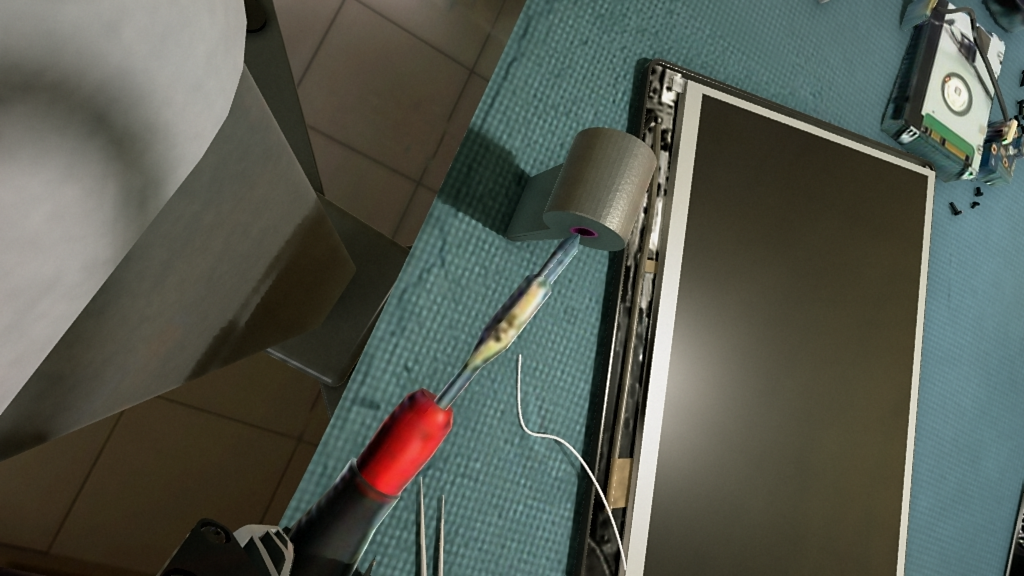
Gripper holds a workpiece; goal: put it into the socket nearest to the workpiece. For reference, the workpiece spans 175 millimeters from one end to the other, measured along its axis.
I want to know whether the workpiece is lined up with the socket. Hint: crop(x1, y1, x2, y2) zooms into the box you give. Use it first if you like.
crop(500, 200, 630, 330)
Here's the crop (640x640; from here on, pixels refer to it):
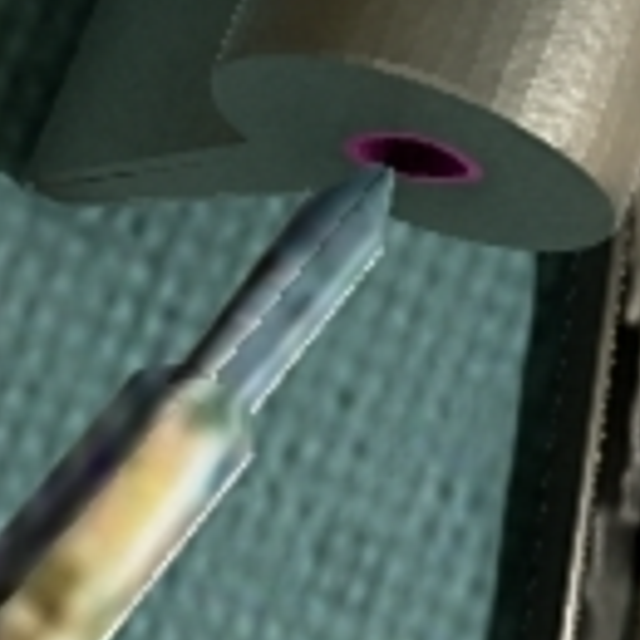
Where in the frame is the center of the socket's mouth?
(409, 158)
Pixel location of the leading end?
(384, 166)
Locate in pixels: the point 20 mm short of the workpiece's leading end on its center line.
(213, 398)
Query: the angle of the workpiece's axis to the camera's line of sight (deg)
75.3
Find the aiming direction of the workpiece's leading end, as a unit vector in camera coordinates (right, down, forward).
[0.59, -0.80, 0.07]
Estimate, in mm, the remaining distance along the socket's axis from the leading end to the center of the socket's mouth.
2.4 mm
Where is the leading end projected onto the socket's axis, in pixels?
(397, 188)
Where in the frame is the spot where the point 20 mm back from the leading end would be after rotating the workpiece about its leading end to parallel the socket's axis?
(279, 431)
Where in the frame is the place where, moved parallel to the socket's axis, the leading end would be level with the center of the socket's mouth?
(396, 135)
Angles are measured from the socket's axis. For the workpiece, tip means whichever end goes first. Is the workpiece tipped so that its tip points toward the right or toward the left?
Its tip points toward the right.
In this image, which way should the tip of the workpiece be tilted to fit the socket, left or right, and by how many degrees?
Left, 14.5 degrees
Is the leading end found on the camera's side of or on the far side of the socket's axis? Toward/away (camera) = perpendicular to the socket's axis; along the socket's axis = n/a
camera's side
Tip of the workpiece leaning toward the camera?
Yes
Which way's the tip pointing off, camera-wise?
Toward the camera.
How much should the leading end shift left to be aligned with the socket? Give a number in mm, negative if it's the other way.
-1.4
